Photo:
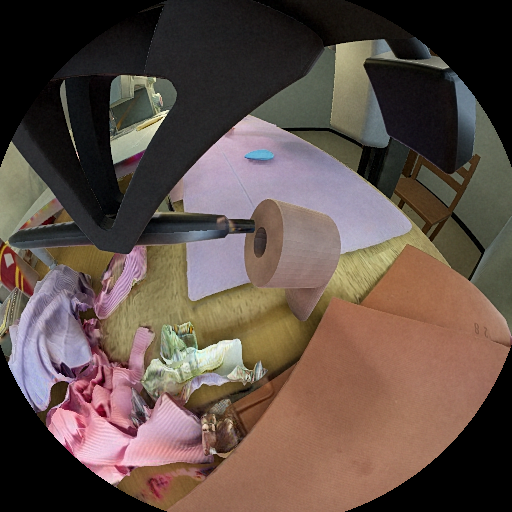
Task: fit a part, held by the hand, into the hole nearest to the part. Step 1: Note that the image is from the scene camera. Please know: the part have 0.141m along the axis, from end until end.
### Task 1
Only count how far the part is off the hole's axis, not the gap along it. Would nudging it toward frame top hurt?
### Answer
Yes

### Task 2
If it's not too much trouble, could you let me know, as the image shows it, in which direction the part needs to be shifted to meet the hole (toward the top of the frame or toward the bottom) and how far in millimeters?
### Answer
Toward the bottom of the frame, 6.1 mm

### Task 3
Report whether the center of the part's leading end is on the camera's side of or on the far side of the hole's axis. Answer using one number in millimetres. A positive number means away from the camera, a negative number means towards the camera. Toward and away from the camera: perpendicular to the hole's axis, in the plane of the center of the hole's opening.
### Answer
-2.5

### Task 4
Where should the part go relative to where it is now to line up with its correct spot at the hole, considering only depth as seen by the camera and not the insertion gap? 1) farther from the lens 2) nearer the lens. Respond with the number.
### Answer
1

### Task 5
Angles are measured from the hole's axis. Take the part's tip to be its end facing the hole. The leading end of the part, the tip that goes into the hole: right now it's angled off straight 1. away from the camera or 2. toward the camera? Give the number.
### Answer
2

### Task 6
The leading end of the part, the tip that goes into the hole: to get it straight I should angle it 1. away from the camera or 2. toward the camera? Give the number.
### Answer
1

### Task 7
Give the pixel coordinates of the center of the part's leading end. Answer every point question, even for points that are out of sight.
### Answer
(253, 226)

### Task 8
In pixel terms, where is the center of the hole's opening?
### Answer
(259, 242)

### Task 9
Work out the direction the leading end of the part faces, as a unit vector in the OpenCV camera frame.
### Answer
[0.96, -0.03, 0.27]

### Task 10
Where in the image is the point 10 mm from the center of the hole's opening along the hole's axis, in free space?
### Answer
(237, 239)

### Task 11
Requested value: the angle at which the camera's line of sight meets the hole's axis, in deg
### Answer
66°

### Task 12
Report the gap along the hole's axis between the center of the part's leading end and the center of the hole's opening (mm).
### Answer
4.9 mm

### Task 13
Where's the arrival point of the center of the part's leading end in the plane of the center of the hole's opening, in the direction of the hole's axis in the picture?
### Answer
(264, 228)

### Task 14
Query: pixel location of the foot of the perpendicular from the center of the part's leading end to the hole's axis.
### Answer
(248, 241)
